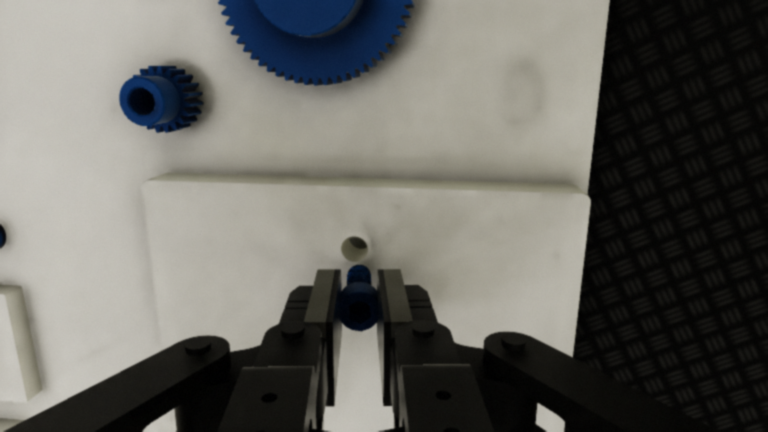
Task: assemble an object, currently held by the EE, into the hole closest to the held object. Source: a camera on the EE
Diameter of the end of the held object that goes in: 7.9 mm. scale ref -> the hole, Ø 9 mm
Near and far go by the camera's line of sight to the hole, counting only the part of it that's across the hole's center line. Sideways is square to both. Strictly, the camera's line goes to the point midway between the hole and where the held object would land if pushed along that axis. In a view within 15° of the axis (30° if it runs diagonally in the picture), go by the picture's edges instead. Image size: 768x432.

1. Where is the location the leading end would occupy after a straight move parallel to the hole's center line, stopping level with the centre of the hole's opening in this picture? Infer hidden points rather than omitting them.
(360, 270)
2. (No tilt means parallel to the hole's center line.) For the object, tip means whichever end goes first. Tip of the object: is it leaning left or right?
Left.
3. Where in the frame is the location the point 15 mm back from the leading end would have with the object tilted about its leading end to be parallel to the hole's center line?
(351, 293)
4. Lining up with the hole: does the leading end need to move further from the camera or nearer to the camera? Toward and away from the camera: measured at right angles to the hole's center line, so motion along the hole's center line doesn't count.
Nearer
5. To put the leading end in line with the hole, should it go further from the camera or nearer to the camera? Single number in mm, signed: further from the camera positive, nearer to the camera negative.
-6
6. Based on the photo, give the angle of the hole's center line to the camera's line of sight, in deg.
22
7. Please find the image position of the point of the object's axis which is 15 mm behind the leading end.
(359, 293)
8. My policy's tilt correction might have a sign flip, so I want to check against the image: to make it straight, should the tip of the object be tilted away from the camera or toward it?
The tip should be tilted toward the camera.
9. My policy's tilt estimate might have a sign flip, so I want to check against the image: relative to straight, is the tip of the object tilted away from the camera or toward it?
The tip is tilted away from the camera.
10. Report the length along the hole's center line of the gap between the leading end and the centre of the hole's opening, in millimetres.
4
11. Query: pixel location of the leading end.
(359, 275)
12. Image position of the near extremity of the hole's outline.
(359, 238)
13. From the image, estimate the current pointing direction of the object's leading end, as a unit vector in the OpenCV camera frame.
[-0.05, -0.27, 0.96]
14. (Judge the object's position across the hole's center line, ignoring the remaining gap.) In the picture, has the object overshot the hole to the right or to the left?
It has overshot to the right.
